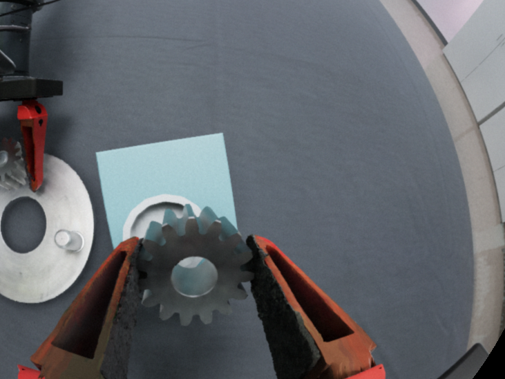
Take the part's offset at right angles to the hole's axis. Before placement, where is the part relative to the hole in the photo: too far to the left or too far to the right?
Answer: It's too far to the right.
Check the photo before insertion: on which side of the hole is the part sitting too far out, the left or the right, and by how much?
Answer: The right, 8.4 mm
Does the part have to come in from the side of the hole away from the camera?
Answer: No
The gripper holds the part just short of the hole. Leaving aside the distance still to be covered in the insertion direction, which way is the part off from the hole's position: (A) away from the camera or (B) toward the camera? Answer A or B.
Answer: B
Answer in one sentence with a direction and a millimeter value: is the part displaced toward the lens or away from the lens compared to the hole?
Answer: It is displaced 4.3 mm toward the lens.
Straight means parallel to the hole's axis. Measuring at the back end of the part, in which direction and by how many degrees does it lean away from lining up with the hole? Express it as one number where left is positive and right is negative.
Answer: +6°
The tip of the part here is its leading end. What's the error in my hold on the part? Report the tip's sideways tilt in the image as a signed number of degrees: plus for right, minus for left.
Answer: 6°
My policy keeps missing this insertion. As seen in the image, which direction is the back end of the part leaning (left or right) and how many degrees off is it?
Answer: Left, 6 degrees
